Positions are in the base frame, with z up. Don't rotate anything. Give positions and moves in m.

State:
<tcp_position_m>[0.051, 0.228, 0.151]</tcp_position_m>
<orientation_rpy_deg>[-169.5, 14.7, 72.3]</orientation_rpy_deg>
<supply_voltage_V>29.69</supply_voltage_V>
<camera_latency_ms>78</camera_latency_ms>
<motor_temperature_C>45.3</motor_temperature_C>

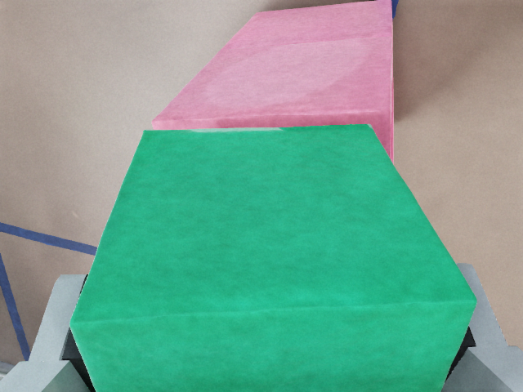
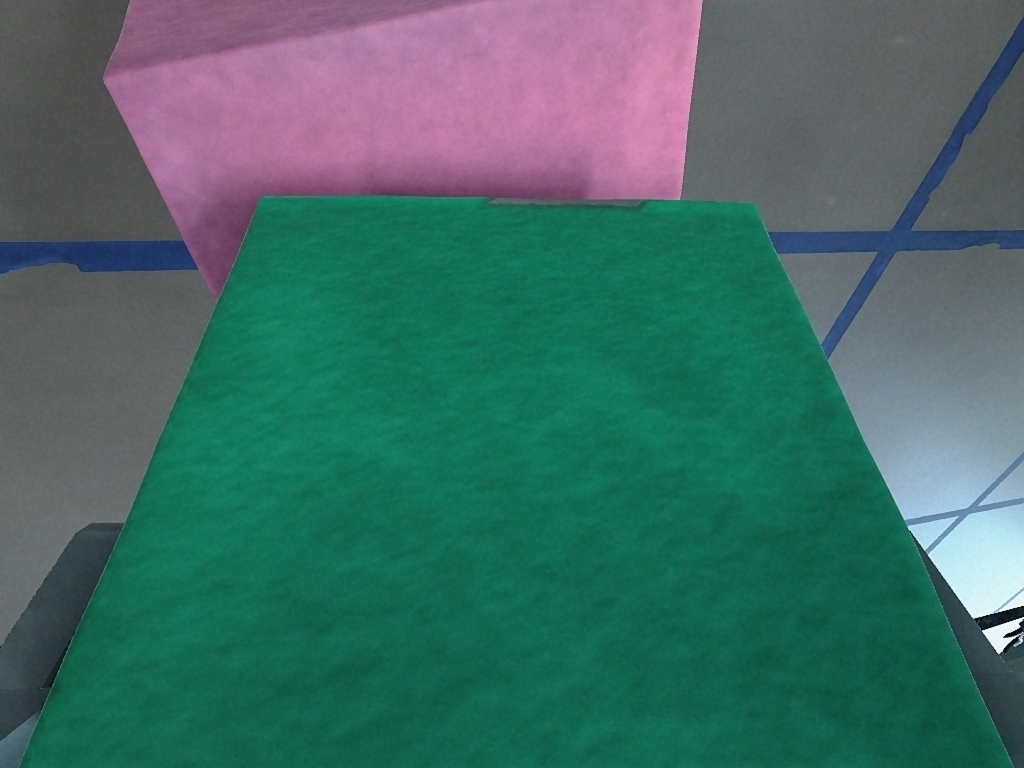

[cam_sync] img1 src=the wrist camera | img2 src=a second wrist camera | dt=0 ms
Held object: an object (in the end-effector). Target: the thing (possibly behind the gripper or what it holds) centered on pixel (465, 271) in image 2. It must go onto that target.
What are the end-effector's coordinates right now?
[0.051, 0.228, 0.151]

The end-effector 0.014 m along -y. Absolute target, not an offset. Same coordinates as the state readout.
[0.051, 0.214, 0.151]

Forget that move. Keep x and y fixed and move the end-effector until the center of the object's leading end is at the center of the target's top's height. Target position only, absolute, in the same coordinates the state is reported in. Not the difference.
[0.051, 0.228, 0.137]
